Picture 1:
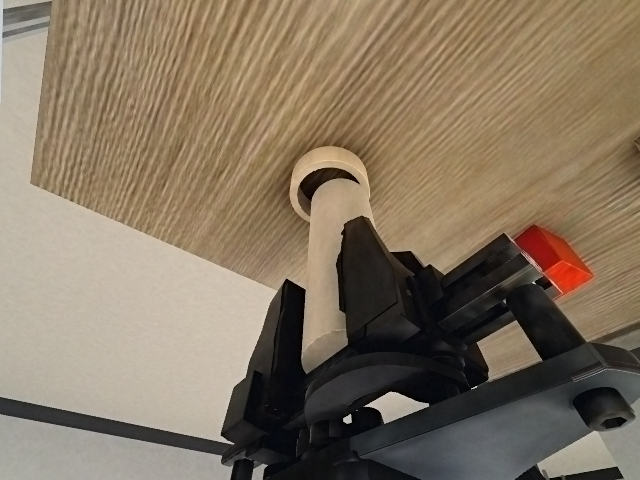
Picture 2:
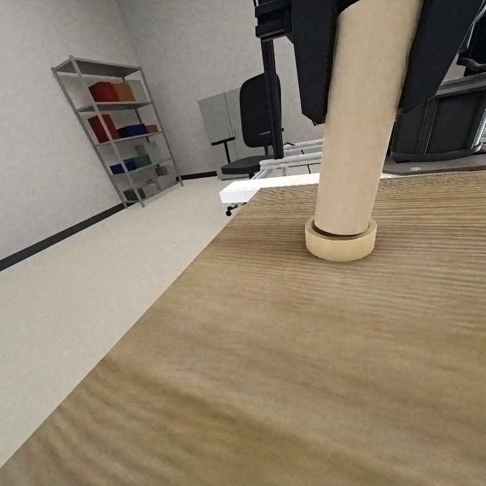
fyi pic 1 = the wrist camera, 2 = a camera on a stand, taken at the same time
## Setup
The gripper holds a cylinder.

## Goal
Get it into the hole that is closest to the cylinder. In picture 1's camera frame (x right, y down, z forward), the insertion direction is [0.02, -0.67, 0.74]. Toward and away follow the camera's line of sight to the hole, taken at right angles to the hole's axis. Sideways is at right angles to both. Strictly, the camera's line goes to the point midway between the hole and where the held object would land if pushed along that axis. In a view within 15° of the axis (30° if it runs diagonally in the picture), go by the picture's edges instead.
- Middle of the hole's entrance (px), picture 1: (329, 196)
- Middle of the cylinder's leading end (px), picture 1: (339, 204)
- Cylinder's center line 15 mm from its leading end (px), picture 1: (341, 220)
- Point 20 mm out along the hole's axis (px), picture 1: (329, 221)
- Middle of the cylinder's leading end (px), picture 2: (339, 224)
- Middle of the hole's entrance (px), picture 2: (338, 223)
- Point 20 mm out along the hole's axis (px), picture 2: (339, 193)
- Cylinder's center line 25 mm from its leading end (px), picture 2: (347, 181)
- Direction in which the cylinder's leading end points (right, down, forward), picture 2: [0.07, 0.87, 0.49]
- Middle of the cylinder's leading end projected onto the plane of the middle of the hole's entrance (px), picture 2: (339, 228)
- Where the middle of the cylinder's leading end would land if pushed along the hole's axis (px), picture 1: (339, 201)
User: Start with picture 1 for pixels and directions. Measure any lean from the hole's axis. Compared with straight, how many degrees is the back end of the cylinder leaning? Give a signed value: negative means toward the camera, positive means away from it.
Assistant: -7°
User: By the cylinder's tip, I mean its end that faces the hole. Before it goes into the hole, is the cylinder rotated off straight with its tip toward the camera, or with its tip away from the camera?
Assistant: It's rotated with its tip away from the camera.
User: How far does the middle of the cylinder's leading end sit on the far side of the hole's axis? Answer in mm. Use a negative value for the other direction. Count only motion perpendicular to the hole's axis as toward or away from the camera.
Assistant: 3
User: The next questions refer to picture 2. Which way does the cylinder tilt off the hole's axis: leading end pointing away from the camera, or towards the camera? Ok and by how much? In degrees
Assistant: 4° towards
